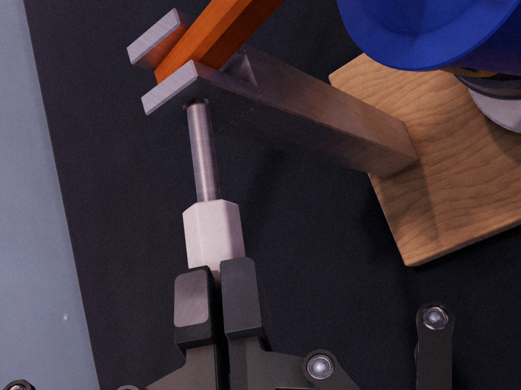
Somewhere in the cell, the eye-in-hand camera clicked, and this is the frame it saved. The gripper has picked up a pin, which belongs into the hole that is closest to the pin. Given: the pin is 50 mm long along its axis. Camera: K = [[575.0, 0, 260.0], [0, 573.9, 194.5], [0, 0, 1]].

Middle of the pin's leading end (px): x=197, y=106
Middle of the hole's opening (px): x=195, y=104
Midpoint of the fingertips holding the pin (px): x=222, y=275
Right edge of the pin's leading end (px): x=208, y=104
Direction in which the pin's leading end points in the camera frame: [-0.14, -0.95, 0.29]
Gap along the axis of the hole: 3.6 mm
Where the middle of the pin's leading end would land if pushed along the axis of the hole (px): x=194, y=94
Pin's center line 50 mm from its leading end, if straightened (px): x=254, y=286

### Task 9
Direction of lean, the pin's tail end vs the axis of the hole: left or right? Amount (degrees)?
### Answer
Left, 9°

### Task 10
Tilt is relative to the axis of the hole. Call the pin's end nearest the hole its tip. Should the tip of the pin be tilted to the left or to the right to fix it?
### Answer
The tip should be tilted to the left.

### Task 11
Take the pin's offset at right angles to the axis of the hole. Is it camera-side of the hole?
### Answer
Yes.

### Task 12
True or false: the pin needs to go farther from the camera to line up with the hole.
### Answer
True

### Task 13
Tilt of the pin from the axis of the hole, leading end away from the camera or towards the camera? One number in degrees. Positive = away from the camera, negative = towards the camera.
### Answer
-1

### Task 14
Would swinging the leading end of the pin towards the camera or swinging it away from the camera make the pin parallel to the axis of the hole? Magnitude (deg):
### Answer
Away, 1°
